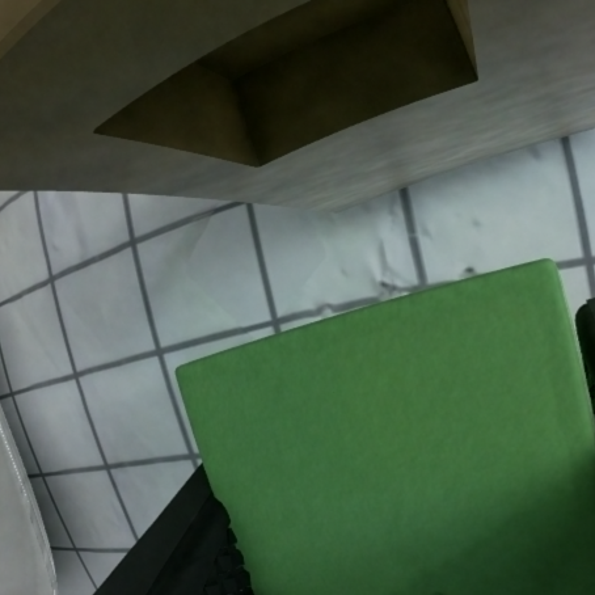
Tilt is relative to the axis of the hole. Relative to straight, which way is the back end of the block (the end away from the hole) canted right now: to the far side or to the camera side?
Camera side
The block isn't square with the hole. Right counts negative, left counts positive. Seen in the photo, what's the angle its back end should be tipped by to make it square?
-4°
